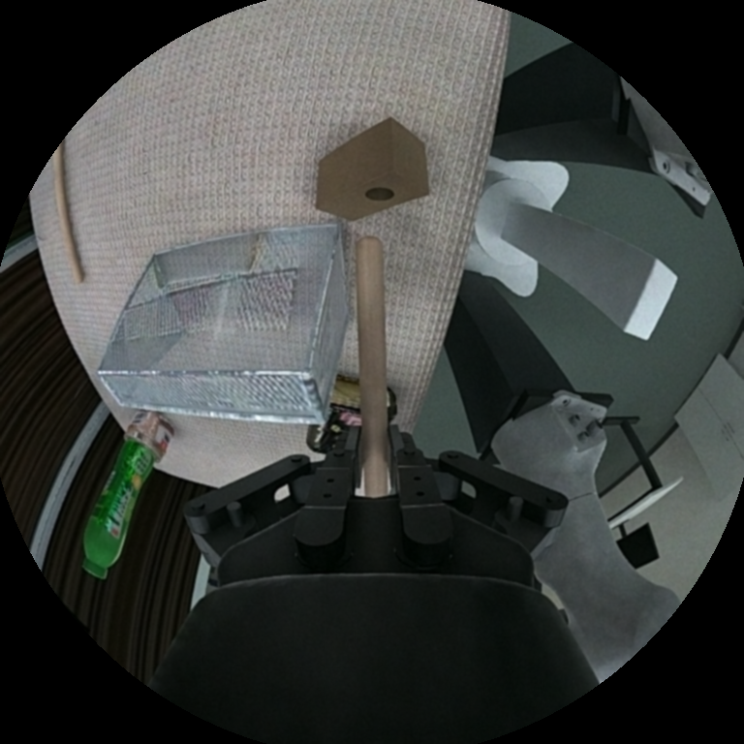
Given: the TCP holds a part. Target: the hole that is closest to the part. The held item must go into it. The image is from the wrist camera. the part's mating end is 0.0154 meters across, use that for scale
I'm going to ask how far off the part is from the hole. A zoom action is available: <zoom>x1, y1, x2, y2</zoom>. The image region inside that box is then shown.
<zoom>300, 180, 460, 340</zoom>
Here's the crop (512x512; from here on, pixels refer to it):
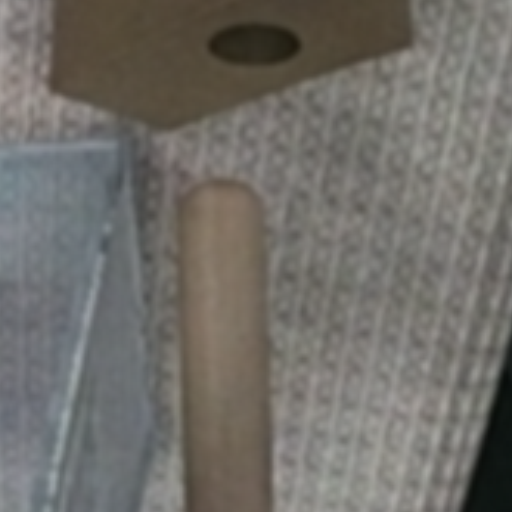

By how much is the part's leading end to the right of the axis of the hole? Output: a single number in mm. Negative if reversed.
-6.3

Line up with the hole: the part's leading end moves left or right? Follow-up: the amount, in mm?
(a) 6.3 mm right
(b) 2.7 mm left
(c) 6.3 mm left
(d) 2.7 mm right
a

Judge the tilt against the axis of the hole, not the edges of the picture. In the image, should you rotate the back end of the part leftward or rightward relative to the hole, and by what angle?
Leftward, 2°

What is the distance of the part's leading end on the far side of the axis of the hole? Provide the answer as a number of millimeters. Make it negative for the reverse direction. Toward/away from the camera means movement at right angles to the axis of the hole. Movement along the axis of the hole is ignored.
4.4
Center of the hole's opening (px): [254, 45]
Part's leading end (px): [219, 185]
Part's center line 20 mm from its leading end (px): [222, 293]
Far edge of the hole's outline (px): [253, 66]
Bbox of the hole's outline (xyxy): [207, 23, 301, 66]
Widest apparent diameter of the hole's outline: 93 px
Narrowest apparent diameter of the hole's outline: 43 px
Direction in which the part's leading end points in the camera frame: [-0.03, -0.99, -0.14]
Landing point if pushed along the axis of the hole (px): [219, 57]
